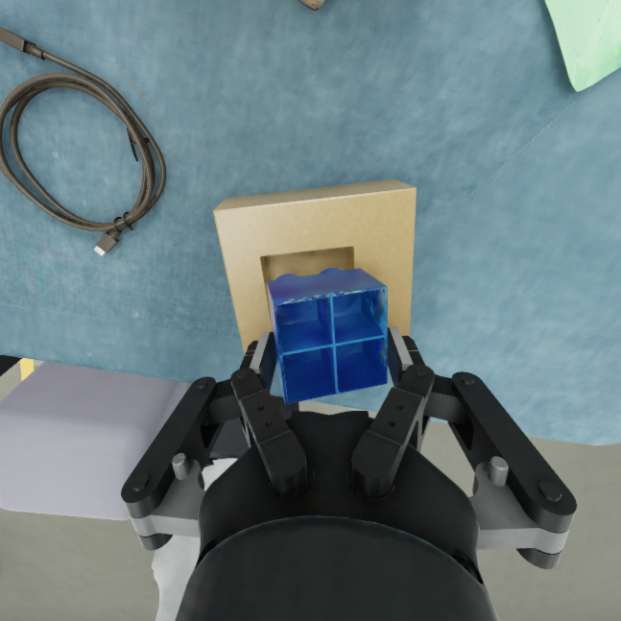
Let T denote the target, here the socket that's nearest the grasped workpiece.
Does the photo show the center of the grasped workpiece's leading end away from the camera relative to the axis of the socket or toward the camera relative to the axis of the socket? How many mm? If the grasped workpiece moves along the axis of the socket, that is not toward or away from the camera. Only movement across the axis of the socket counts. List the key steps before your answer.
Leading end at (311, 307), socket at (310, 293)
Gap along the axis ≈ 6.7 mm
Pushed straight in, it lands at (310, 302)
Its miss has a component of 9.5 px away from the camera
Scale that way ≈ 1.17 px/mm
Offset = 9.5 / 1.17 = 8.1 mm
Final answer: away, 8.1 mm
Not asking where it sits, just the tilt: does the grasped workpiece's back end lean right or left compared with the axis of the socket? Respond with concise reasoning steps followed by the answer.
Leading end at (311, 307)
50 mm back along its center line: (330, 339)
If it were straight, that would be at (317, 349)
The difference has a component of 14.7 px right
At about 1.69 px/mm, that's 14.7 / 1.69 = 8.7 mm
Its back end leans asin(8.7 / 50) = 10° that way, so its leading end points left
Final answer: right
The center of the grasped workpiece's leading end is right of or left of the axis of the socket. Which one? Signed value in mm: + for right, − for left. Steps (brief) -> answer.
Leading end at (311, 307), socket at (310, 293)
Gap along the axis ≈ 6.7 mm
Pushed straight in, it lands at (310, 302)
Its miss has a component of 1.5 px left
Scale that way ≈ 1.32 px/mm
Offset = 1.5 / 1.32 = 1.1 mm
Final answer: -1.1
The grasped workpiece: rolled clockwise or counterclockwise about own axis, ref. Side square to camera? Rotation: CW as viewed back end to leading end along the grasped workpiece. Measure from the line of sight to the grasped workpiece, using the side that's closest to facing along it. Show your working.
Across its leading end, its midline runs from (273, 313) to (348, 301)
Square to the camera, that would run from (278, 327) to (344, 287)
So it's rolled about 24° clockwise
Final answer: clockwise
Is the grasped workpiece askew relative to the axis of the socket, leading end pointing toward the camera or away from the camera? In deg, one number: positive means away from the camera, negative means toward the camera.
6
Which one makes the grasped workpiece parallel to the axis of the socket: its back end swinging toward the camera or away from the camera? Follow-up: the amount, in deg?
away, 6 degrees
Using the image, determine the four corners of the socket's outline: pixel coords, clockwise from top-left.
(259, 256), (353, 245), (356, 326), (272, 335)
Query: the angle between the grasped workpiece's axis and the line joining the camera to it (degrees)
26 degrees
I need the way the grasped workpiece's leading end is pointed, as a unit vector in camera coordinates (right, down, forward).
[-0.18, -0.28, 0.94]
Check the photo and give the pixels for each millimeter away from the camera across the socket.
1.2
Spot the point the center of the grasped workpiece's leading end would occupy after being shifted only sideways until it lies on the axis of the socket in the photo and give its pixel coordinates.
(311, 297)
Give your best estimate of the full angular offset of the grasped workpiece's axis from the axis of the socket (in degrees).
12 degrees
